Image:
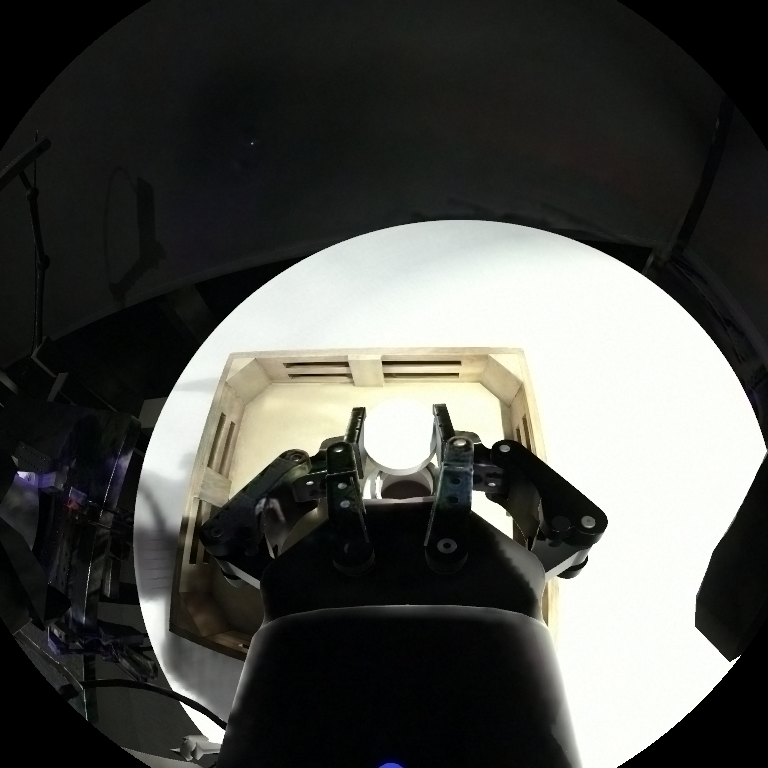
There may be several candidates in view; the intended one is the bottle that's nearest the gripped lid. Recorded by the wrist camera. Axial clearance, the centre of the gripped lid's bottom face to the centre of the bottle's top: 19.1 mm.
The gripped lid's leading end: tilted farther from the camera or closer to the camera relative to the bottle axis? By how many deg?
1 degree farther
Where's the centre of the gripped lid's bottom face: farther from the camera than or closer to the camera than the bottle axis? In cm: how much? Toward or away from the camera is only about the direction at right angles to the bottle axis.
2.08 cm farther
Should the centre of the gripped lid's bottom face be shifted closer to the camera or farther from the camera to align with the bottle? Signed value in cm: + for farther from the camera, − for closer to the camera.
-2.08
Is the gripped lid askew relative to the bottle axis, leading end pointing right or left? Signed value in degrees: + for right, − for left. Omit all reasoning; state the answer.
0
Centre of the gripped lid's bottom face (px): [400, 439]
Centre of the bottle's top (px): [405, 485]
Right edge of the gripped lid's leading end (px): [437, 436]
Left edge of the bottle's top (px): [375, 487]
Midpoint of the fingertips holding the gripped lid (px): [399, 420]
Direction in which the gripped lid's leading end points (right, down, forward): [0.08, 0.52, 0.85]
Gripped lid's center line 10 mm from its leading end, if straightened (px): [400, 432]
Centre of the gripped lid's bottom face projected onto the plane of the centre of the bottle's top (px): [401, 451]
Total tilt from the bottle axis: 1 degree
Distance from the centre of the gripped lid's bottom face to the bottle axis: 2.08 cm
